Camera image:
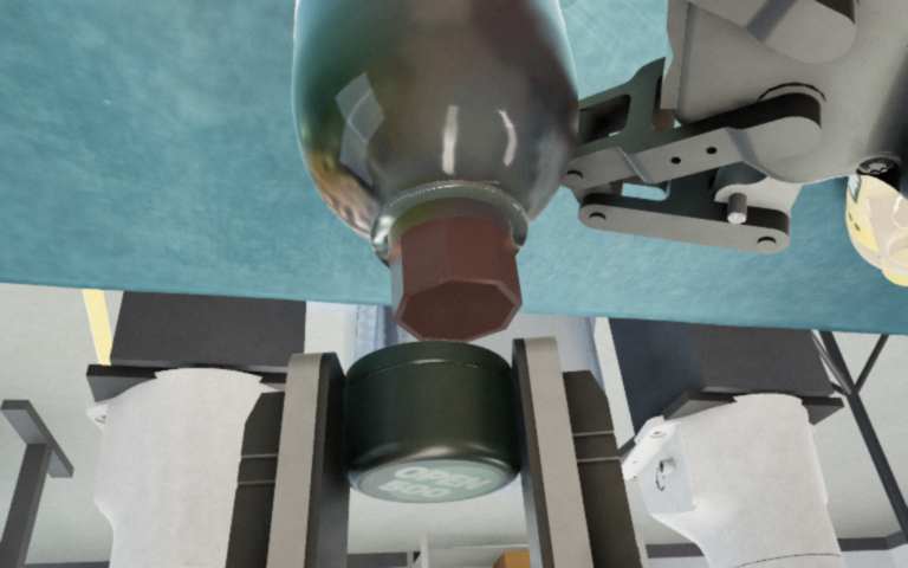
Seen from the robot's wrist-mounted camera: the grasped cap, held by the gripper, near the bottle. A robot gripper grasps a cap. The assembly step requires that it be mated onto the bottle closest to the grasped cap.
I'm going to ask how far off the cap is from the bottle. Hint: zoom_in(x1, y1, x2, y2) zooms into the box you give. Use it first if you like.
zoom_in(250, 260, 540, 550)
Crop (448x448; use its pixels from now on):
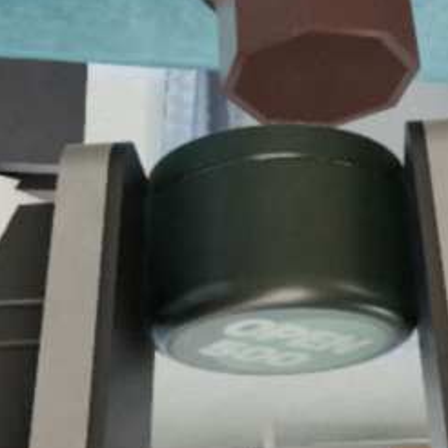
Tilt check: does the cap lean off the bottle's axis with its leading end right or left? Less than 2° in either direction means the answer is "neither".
neither
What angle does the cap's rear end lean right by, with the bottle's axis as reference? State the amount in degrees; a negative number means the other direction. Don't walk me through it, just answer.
-1
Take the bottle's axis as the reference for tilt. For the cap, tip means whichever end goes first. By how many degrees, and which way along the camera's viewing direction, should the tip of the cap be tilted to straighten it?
2° away from the camera
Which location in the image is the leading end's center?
[276, 181]
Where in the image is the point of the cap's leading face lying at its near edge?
[268, 122]
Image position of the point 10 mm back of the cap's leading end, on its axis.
[279, 264]
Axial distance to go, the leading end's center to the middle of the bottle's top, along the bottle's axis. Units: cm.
1.30 cm
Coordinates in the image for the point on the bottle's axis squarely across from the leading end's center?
[328, 176]
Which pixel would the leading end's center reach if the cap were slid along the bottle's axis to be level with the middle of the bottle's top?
[270, 85]
